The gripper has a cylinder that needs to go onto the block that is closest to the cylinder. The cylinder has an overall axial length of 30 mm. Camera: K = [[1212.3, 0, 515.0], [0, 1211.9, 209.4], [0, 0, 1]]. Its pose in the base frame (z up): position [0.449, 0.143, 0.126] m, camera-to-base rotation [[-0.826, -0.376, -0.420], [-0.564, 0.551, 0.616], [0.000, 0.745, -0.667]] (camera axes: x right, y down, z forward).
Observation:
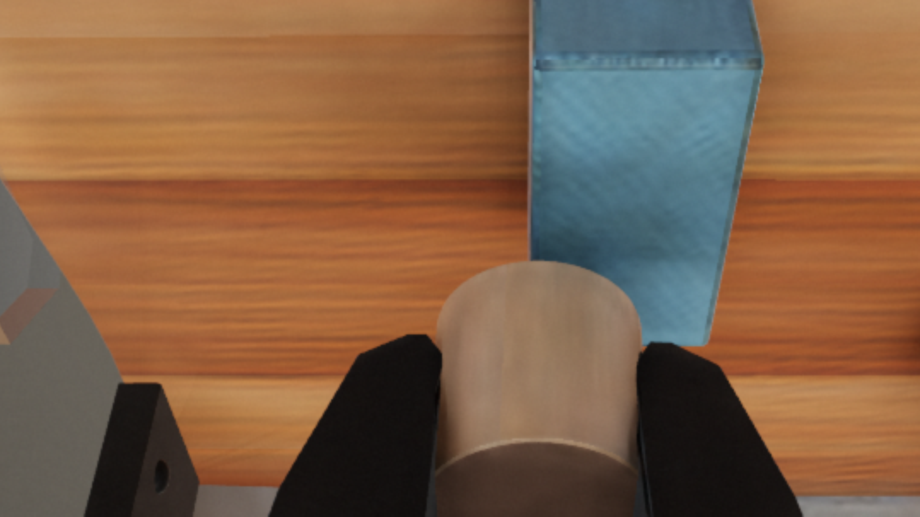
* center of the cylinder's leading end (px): (538, 329)
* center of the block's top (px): (632, 225)
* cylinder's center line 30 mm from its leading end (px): (536, 510)
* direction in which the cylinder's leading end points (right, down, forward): [0.02, -0.68, 0.74]
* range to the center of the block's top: 17.0 cm
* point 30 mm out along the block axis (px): (647, 408)
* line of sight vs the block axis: 49 degrees
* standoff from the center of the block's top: 9.0 mm
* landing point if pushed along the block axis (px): (538, 280)
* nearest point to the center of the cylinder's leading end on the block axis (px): (636, 275)

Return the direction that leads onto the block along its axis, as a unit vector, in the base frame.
[0.00, 0.00, -1.00]

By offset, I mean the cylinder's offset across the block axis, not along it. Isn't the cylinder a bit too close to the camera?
No

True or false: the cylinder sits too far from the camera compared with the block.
True

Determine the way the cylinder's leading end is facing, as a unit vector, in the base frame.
[-0.07, 0.07, -0.99]

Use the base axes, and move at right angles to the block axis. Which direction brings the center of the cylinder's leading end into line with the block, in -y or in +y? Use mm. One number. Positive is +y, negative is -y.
-17.5

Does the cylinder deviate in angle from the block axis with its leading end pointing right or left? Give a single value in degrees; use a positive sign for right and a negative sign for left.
1

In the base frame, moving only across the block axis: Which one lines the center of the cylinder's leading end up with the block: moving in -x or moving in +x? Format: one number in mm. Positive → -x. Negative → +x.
3.8

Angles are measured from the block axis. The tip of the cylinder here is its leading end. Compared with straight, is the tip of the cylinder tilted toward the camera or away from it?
The tip is tilted 6° away from the camera.

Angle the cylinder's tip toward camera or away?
toward

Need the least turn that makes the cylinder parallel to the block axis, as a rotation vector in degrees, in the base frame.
[-4, -4, 0]
